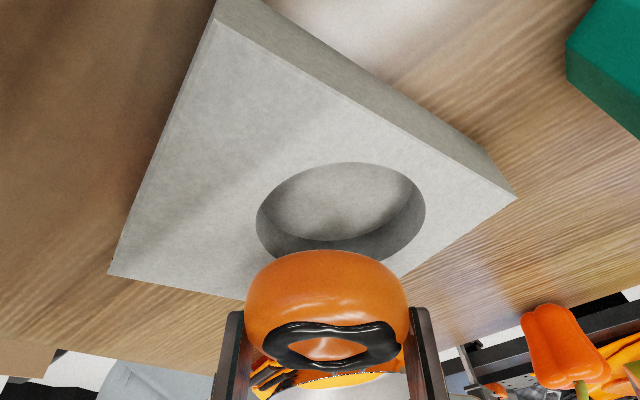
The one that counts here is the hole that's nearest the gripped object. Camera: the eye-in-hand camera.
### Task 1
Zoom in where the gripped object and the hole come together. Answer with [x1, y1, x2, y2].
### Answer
[200, 80, 520, 400]
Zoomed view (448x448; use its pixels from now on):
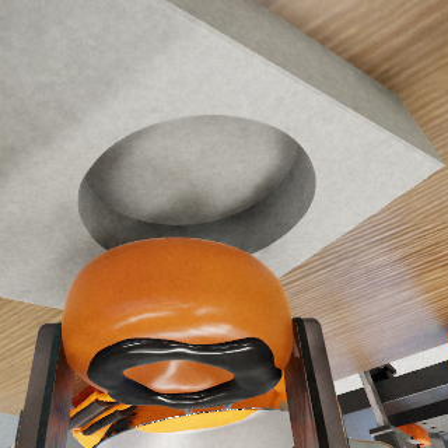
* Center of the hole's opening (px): [199, 205]
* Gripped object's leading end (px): [176, 286]
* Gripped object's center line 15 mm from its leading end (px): [177, 338]
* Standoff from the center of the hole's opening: 9.4 mm
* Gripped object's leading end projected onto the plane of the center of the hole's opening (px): [173, 257]
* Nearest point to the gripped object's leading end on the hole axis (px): [204, 234]
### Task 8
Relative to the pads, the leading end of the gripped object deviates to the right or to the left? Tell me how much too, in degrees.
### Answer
Left, 0.1°
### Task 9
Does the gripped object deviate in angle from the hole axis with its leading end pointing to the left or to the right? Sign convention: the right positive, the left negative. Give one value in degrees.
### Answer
5.6
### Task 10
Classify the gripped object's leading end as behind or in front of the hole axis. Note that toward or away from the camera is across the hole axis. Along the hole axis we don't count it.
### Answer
Behind
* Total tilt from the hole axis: 5.7°
